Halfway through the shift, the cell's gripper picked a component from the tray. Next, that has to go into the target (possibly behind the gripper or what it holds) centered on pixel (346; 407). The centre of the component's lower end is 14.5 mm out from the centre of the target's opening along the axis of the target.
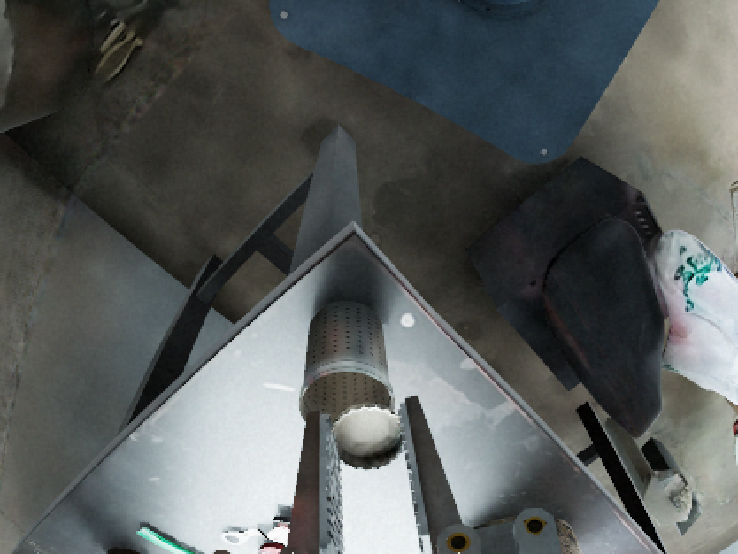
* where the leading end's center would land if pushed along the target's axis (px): (366, 403)
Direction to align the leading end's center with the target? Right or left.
left
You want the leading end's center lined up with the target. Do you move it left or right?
left
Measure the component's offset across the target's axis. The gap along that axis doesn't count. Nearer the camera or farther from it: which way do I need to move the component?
Farther from it.
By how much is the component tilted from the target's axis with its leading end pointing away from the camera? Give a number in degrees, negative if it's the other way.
8
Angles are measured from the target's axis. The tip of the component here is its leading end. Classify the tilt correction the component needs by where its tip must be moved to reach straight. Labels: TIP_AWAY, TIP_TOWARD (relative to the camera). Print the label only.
TIP_TOWARD
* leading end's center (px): (367, 429)
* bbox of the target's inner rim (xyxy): [300, 371, 393, 439]
